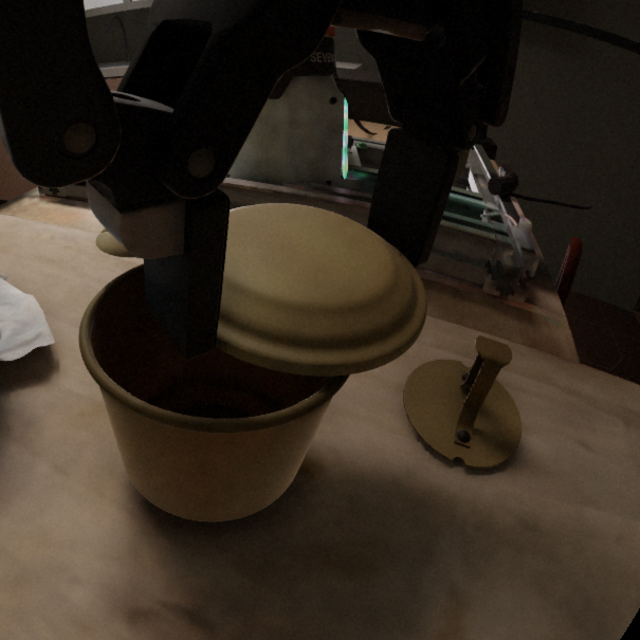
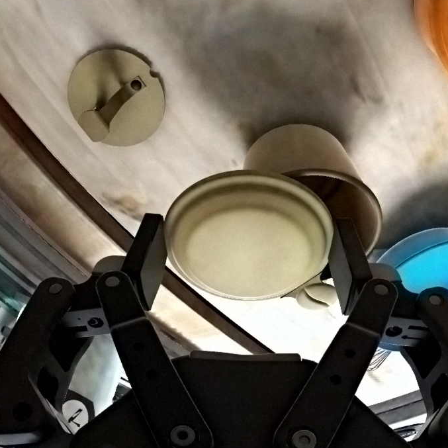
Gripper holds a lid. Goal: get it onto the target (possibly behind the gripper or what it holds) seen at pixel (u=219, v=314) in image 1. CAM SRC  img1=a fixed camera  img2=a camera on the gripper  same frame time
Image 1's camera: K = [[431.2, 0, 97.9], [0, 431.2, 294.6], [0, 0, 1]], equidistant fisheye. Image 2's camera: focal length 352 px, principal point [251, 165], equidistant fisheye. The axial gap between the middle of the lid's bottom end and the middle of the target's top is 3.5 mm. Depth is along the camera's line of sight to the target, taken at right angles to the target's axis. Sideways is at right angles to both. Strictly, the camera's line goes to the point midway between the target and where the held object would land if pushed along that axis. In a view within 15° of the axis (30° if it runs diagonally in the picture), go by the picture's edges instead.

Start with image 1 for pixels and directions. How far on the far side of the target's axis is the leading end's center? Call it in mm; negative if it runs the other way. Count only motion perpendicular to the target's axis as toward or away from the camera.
+16.9
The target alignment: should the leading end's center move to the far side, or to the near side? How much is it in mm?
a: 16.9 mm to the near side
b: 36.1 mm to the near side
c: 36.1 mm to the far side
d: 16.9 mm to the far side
a
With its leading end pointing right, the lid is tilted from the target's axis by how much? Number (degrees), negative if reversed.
-2
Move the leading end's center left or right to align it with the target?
Left
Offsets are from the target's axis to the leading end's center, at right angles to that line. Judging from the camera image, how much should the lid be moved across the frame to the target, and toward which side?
19.4 mm toward the left
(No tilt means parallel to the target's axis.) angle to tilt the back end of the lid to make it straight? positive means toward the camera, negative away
-3°
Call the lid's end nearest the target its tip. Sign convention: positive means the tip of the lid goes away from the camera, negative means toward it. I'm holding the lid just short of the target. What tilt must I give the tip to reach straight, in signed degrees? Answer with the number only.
-3
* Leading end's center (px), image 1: [296, 274]
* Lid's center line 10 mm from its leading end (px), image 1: [301, 242]
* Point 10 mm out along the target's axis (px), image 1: [220, 280]
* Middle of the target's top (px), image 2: [306, 236]
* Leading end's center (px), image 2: [248, 243]
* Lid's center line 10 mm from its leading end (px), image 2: [248, 259]
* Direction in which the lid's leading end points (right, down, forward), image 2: [0.00, -0.50, 0.87]
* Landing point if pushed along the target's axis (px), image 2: [248, 238]
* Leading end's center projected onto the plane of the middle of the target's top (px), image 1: [294, 285]
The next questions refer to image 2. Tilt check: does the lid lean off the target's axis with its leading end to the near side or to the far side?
Far side
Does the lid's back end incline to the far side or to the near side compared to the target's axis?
Near side
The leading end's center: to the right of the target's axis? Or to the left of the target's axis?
Left
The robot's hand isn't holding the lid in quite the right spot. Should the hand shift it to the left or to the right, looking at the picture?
It should shift it to the right.
